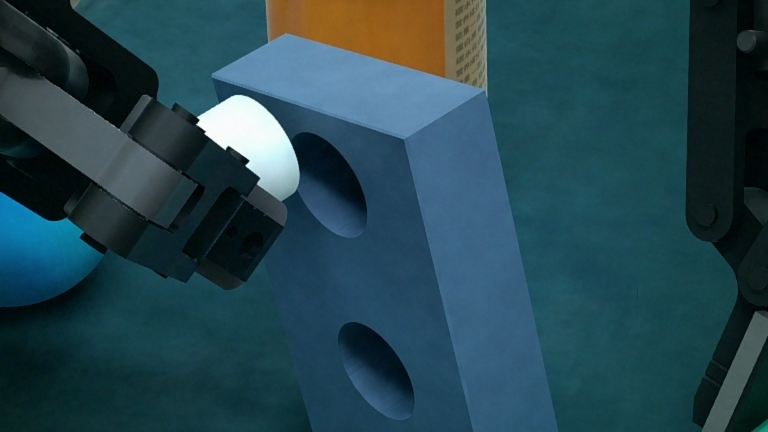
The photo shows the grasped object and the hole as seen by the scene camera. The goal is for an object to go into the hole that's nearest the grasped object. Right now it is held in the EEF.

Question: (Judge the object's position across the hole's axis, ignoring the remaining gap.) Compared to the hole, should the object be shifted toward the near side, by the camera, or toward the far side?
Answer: Toward the near side, 4.4 mm.
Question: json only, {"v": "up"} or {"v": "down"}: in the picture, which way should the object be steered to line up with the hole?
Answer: {"v": "down"}
